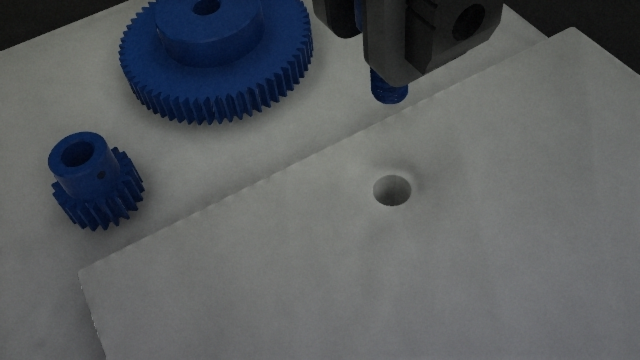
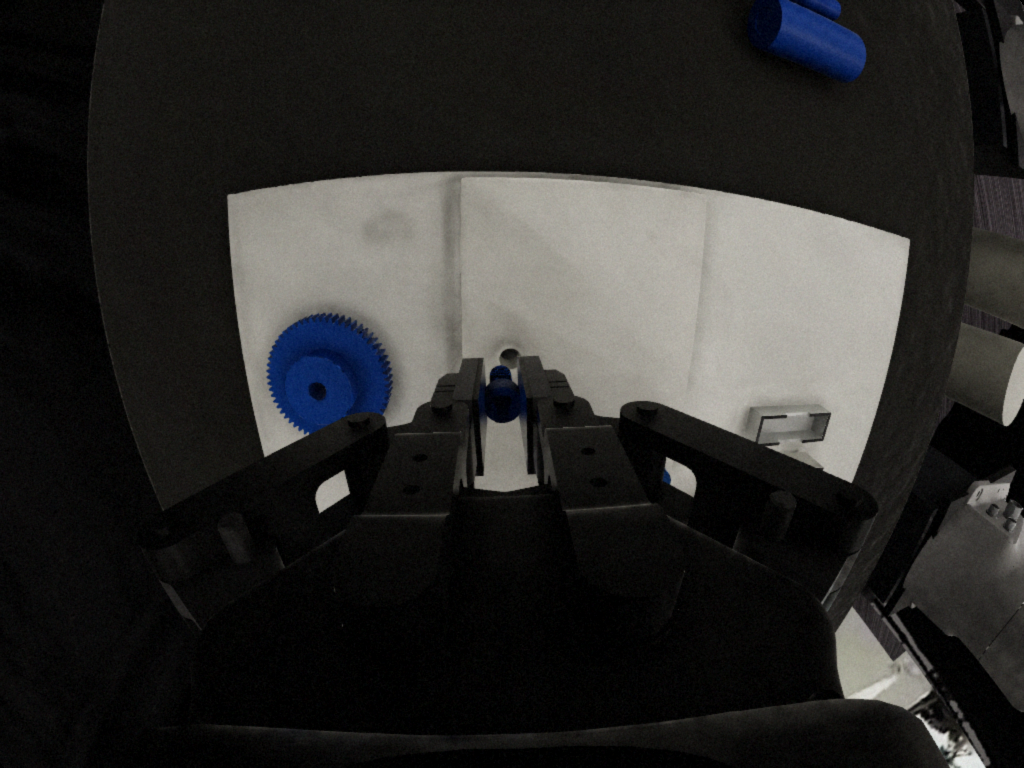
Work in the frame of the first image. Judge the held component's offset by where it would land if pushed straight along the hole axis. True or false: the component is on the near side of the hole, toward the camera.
False
